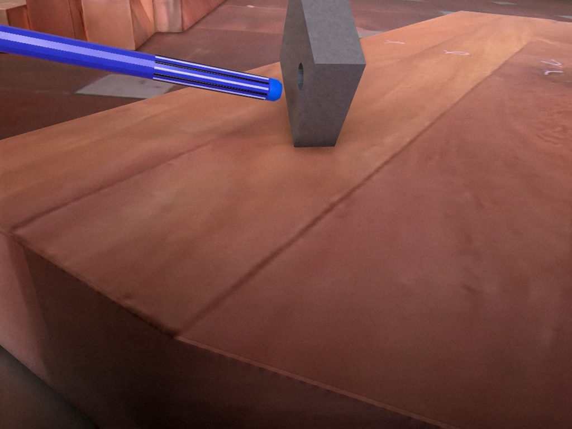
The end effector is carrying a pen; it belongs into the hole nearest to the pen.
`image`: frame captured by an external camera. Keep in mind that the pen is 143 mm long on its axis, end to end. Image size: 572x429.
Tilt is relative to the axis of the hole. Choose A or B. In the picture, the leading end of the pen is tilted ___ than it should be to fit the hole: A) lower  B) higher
A
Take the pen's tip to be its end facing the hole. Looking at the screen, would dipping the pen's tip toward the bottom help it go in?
No
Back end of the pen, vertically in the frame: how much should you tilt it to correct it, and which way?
10°, down
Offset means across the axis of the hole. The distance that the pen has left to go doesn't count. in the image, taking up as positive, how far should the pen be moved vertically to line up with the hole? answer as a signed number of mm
+4 mm
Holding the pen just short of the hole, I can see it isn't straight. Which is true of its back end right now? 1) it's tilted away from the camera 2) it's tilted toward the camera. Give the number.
2
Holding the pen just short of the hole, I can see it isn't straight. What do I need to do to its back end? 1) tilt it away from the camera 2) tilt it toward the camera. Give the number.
1
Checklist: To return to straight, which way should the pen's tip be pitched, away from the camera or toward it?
The tip should be pitched 7° toward the camera.
